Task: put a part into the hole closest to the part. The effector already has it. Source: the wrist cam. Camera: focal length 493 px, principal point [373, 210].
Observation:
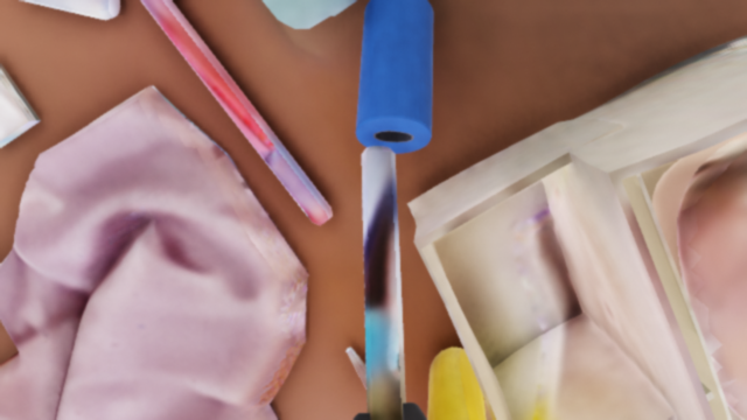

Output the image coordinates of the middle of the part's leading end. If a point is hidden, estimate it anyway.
[377, 148]

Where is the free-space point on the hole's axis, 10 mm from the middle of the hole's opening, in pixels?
[392, 170]

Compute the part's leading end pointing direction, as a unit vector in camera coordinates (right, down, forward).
[-0.02, -0.94, 0.33]

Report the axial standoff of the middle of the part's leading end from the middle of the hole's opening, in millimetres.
3.4 mm

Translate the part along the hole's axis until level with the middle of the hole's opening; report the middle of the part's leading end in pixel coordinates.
[378, 137]

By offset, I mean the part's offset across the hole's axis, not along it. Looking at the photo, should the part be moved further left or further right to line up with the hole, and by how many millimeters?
Further right, 4.0 mm

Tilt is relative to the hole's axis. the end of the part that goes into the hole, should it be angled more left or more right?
right
